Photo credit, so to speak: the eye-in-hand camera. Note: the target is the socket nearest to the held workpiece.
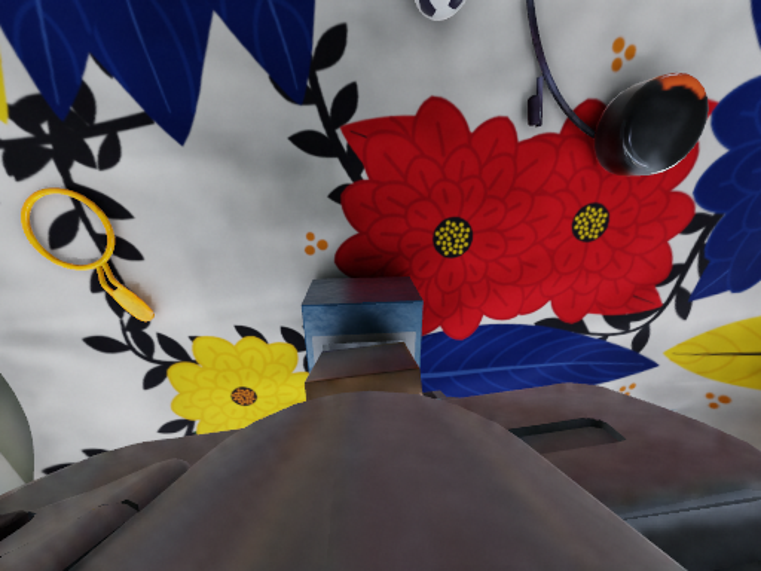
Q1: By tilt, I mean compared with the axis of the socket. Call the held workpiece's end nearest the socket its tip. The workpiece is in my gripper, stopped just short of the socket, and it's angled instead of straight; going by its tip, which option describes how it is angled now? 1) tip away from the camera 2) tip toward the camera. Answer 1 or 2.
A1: 1
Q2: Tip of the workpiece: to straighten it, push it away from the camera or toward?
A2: Toward
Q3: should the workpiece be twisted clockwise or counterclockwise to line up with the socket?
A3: clockwise
